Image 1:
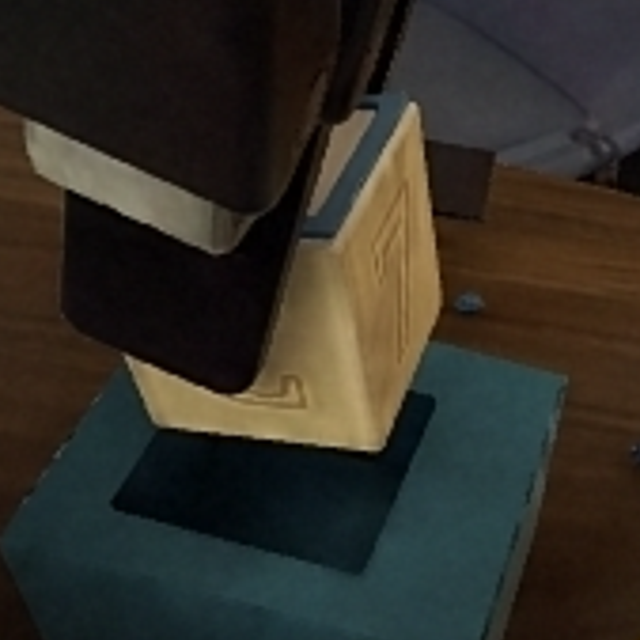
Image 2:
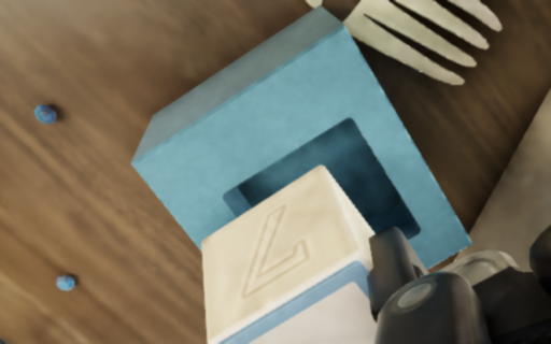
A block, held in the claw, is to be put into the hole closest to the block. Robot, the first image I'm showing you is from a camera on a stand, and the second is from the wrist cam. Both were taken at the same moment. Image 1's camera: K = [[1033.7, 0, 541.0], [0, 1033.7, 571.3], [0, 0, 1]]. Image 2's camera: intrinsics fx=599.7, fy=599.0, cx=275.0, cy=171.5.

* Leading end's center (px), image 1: (306, 363)
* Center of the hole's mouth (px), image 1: (284, 449)
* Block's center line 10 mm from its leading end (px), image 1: (289, 301)
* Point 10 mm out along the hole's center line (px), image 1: (279, 396)
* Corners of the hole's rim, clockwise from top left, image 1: (215, 338), (439, 397), (364, 577), (106, 507)
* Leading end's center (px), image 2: (299, 247)
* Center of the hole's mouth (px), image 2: (323, 214)
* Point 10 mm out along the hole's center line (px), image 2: (330, 234)
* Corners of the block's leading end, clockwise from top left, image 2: (199, 240), (320, 160), (391, 254), (280, 322)
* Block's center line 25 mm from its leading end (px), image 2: (324, 331)
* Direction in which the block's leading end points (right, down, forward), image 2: [-0.14, -0.49, 0.86]
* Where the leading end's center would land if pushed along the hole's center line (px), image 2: (294, 227)
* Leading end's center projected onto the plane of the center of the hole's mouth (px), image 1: (309, 414)
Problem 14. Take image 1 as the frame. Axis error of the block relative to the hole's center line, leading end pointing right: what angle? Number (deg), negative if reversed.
9
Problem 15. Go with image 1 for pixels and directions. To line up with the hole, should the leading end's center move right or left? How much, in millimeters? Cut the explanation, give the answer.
Left, 3.7 mm
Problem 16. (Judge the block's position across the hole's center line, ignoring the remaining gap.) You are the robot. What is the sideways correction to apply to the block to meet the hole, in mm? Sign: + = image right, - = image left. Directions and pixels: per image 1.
-3.7 mm
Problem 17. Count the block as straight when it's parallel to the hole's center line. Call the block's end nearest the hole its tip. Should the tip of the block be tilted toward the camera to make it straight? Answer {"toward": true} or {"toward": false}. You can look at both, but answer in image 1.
{"toward": false}
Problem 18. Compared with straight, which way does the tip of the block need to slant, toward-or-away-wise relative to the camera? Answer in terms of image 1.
Away from the camera
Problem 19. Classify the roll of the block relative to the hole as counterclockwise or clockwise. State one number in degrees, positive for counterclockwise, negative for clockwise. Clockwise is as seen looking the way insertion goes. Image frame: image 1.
2
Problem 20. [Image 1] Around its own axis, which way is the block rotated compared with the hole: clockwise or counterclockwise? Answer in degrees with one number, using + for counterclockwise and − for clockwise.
2
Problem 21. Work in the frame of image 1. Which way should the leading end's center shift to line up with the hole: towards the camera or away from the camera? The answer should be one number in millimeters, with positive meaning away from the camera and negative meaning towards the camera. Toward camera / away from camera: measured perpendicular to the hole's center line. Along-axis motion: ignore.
-6.3
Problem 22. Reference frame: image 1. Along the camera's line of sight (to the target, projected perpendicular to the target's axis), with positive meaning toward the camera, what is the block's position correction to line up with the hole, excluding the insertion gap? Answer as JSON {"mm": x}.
{"mm": 6.3}
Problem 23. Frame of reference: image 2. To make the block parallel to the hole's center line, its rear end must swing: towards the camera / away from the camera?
Towards
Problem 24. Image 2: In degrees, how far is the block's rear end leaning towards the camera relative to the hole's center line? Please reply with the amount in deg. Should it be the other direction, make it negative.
-9
